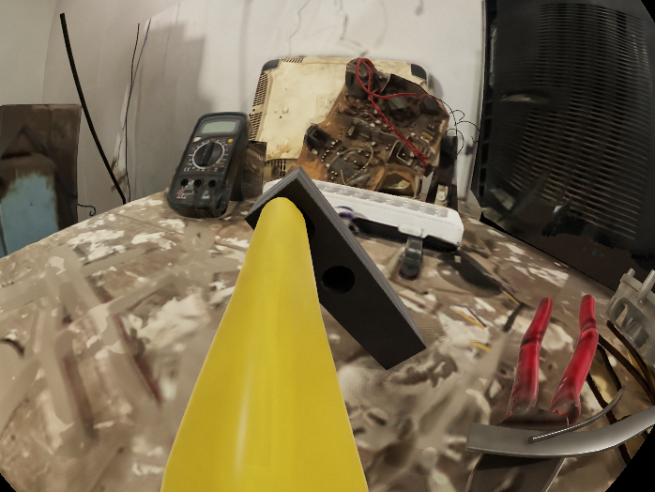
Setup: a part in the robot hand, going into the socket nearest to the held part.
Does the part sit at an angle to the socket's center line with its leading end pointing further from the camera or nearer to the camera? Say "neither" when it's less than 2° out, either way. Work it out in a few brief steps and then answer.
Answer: If it were straight, the part would be seen about 20° from end-on
It's seen about 21° from end-on
Its back end leans 21 - 20 = 1° further from the camera, so its leading end points nearer to the camera
Final answer: neither

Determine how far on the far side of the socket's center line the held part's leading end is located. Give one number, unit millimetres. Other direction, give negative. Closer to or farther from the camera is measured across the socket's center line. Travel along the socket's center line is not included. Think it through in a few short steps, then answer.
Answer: Leading end at (283, 216), socket at (292, 226)
Gap along the axis ≈ 2.6 mm
Pushed straight in, it lands at (284, 213)
Its miss has a component of 10.4 px nearer to the camera
Scale that way ≈ 2.65 px/mm
Offset = 10.4 / 2.65 = 3.9 mm
Final answer: -3.9

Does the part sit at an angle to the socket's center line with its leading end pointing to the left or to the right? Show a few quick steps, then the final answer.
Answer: Leading end at (283, 216)
50 mm back along its center line: (276, 314)
If it were straight, that would be at (257, 307)
The difference has a component of 19.8 px to the right
At about 5.56 px/mm, that's 19.8 / 5.56 = 3.6 mm
Its back end leans asin(3.6 / 50) = 4° that way, so its leading end points to the left
Final answer: left
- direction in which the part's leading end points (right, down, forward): [-0.06, -0.38, 0.92]
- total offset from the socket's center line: 5.6 mm
